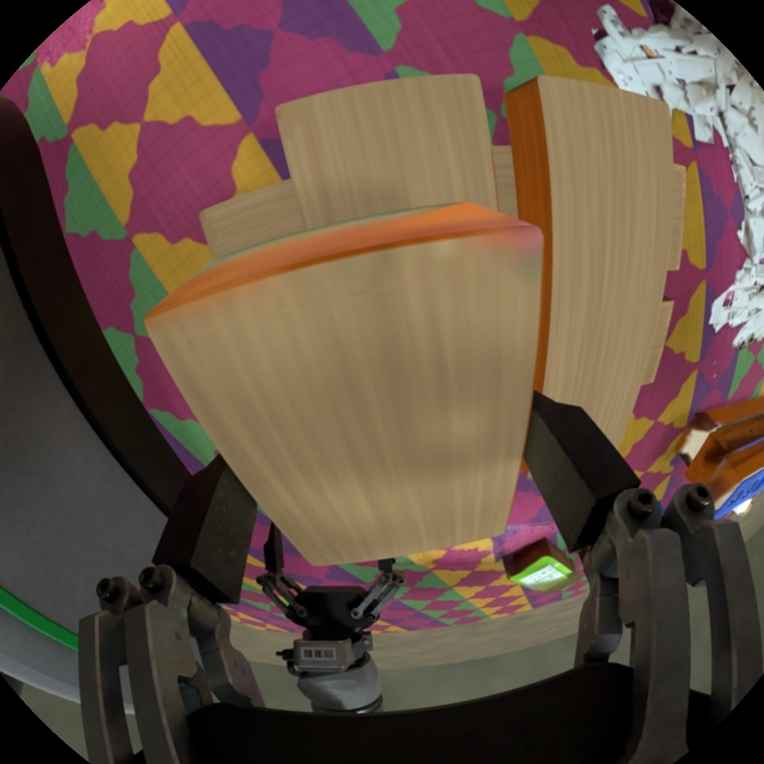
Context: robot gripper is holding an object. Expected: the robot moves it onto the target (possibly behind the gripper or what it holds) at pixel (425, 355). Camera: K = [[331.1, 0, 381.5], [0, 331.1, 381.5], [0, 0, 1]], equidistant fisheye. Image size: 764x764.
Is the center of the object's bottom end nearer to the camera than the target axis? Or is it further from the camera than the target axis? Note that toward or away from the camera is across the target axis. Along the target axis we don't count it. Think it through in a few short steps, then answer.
Leading end at (373, 383), target at (425, 355)
Gap along the axis ≈ 37.6 mm
Pushed straight on, it lands at (373, 334)
Its miss has a component of 28.3 px nearer to the camera
Scale that way ≈ 1.94 px/mm
Offset = 28.3 / 1.94 = 14.6 mm
=> Nearer
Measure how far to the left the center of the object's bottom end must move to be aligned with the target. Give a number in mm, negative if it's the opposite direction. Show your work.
Leading end at (373, 383), target at (425, 355)
Gap along the axis ≈ 37.6 mm
Pushed straight on, it lands at (373, 334)
Its miss has a component of 48.2 px to the left
Scale that way ≈ 2.22 px/mm
Offset = 48.2 / 2.22 = 21.7 mm
=> -21.7
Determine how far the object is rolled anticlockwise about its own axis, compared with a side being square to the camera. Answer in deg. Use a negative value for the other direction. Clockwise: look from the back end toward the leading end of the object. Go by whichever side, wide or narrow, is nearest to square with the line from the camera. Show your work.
Across its leading end, its midline runs from (269, 403) to (482, 362)
Square to the camera, that would run from (265, 394) to (481, 372)
So it's rolled about 6° anticlockwise
=> 6
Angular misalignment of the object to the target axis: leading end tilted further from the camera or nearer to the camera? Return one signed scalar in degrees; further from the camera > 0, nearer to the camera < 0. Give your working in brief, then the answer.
If it were straight, the object would be seen about 35° from end-on
It's seen about 36° from end-on
Its back end leans 36 - 35 = 1° further from the camera, so its leading end points nearer to the camera
=> -1
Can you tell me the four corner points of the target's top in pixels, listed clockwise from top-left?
(271, 105), (479, 72), (495, 490), (387, 508)
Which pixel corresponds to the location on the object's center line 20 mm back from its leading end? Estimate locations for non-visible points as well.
(377, 423)
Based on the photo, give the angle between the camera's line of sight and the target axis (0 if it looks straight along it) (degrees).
32°
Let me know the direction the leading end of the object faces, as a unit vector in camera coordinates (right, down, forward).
[-0.08, -0.59, 0.81]
